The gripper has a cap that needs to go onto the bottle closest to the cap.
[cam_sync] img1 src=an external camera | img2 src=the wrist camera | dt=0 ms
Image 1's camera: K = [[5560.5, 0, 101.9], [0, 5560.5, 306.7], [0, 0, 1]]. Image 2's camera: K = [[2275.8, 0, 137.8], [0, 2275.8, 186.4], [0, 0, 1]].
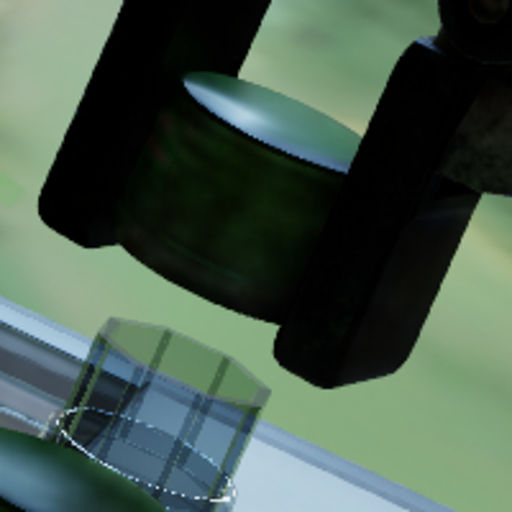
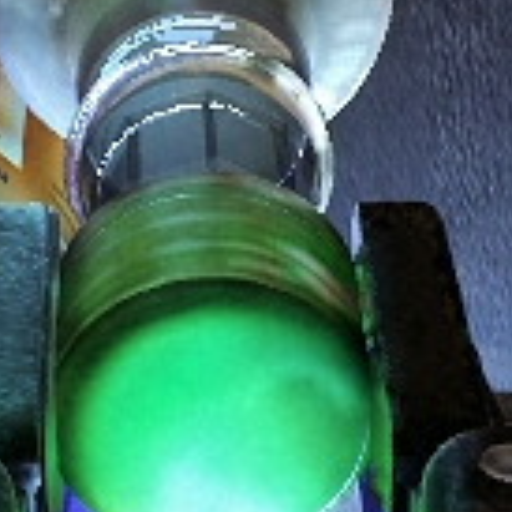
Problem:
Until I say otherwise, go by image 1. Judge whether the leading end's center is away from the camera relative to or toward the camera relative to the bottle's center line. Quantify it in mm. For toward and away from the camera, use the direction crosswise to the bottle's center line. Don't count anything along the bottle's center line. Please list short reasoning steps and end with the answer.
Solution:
Image 1: leading end at (219, 272), bottle at (185, 361)
Image 2: leading end at (206, 305), bottle at (205, 261)
Let g be the gap along the axis, d the offset away from image 1's camera, and s the offset to the right in image 1
s ≈ -0.5 mm
In image 1 it looks 10.1 mm out along the axis: 0.96 g + 0.27 d = 10.1
In image 2 it looks 3.6 mm out along the axis: 0.49 g + 0.83 d + 0.28 s = 3.6
Solving: g = 11.1 mm, d = -2.0 mm
So: toward, 2.0 mm

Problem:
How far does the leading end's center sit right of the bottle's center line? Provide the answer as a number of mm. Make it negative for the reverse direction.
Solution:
-0.5

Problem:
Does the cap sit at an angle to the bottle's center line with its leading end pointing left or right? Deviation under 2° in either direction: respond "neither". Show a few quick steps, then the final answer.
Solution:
Leading end at (219, 272)
10 mm back along its center line: (256, 188)
If it were straight, that would be at (256, 188)
The difference has a component of 0.9 px right
At about 9.48 px/mm, that's 0.9 / 9.48 = 0.1 mm
Its tail end leans asin(0.1 / 10) = 1° that way, so its leading end points left
So: neither

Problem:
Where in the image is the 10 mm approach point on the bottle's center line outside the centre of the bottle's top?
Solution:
(221, 278)

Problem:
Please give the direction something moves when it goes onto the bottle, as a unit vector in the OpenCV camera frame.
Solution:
[-0.38, 0.88, 0.27]

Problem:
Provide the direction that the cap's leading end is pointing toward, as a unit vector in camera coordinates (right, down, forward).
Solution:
[-0.39, 0.88, 0.27]

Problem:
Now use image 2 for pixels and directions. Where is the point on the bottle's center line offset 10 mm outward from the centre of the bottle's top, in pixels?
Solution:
(208, 320)

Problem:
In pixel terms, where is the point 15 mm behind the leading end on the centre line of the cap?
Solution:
(210, 404)

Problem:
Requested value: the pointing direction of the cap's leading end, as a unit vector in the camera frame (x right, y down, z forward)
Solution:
[0.00, -0.46, 0.89]

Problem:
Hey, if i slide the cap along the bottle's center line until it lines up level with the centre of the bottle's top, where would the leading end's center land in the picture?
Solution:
(202, 241)

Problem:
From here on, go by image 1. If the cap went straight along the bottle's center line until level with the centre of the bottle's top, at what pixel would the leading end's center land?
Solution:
(178, 364)
